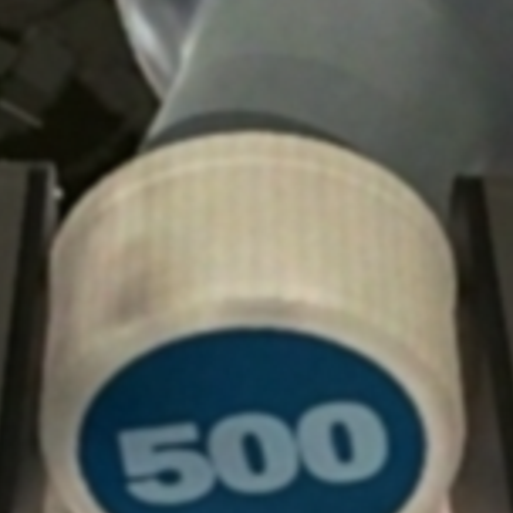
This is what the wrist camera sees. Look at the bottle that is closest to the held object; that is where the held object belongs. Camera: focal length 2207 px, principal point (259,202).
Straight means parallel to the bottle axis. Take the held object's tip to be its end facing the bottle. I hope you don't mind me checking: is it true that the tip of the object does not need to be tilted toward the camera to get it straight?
No
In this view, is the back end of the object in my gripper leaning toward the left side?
No
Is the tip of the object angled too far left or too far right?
Too far left
